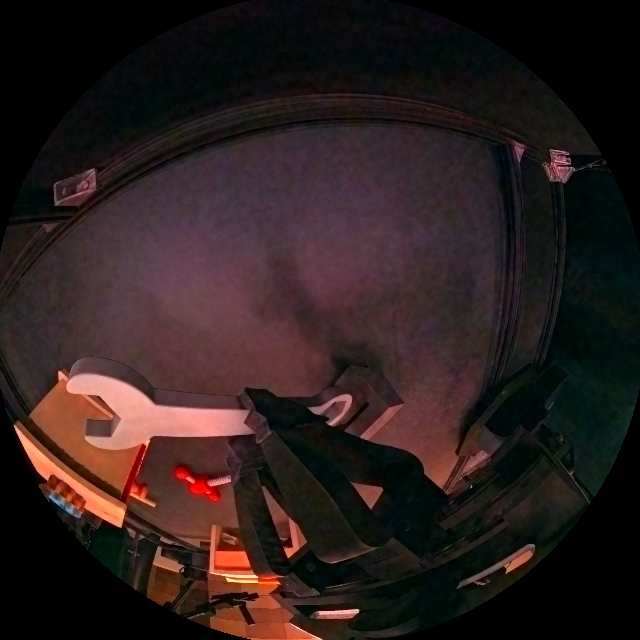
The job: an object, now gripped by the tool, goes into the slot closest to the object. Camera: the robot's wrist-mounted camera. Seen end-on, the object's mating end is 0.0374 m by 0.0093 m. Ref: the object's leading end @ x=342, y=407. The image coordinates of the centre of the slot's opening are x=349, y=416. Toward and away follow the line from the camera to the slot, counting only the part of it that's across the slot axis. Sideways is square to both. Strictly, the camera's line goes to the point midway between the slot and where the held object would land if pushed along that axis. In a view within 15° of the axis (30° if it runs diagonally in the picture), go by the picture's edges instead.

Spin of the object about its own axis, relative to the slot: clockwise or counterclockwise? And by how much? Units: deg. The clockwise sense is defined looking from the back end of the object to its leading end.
4 degrees counterclockwise

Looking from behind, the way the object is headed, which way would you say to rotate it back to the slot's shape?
Clockwise.

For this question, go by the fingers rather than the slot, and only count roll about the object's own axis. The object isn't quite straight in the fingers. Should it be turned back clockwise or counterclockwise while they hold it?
It should be turned back clockwise, 3 degrees.

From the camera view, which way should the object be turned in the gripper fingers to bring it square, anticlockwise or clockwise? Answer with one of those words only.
clockwise

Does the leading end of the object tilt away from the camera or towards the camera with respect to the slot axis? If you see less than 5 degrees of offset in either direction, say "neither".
neither

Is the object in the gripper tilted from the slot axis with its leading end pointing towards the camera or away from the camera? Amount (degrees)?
3 degrees towards
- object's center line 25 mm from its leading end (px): x=321, y=410
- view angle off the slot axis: 31 degrees
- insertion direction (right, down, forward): [0.61, 0.25, 0.75]
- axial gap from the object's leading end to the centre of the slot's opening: 7 mm
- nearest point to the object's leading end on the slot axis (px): x=344, y=417
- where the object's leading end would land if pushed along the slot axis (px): x=347, y=407
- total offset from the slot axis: 8 mm
